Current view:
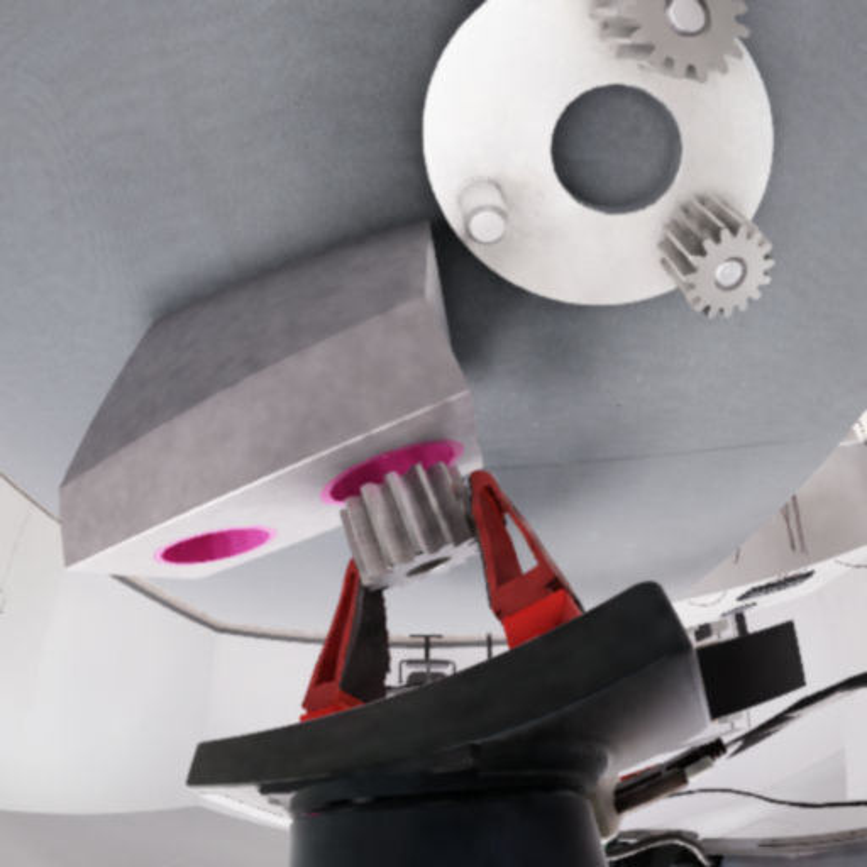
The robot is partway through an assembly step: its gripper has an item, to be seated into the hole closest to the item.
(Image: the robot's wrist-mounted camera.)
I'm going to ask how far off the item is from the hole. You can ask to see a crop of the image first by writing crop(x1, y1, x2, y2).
crop(240, 340, 510, 610)
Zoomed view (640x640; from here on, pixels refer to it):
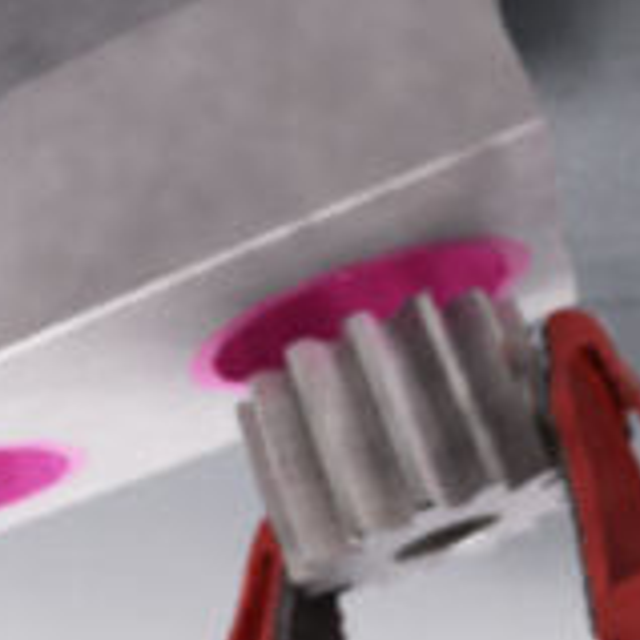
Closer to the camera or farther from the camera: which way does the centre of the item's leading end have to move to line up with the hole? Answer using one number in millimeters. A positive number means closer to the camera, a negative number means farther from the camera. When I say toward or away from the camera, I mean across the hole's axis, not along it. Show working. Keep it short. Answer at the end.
Leading end at (381, 369), hole at (363, 322)
Gap along the axis ≈ 8.1 mm
Pushed straight in, it lands at (362, 316)
Its miss has a component of 5.8 px closer to the camera
Scale that way ≈ 1.97 px/mm
Offset = 5.8 / 1.97 = 2.9 mm
Final answer: -2.9
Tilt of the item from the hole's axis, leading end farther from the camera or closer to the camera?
Farther
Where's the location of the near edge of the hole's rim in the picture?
(345, 274)
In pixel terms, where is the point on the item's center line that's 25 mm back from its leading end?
(446, 534)
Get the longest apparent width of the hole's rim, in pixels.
314 px
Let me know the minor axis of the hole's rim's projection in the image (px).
89 px
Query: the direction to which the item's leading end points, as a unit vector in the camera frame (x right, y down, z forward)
[-0.36, -0.81, 0.46]
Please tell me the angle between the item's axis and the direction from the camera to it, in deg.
69°
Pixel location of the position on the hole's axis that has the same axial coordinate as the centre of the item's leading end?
(382, 374)
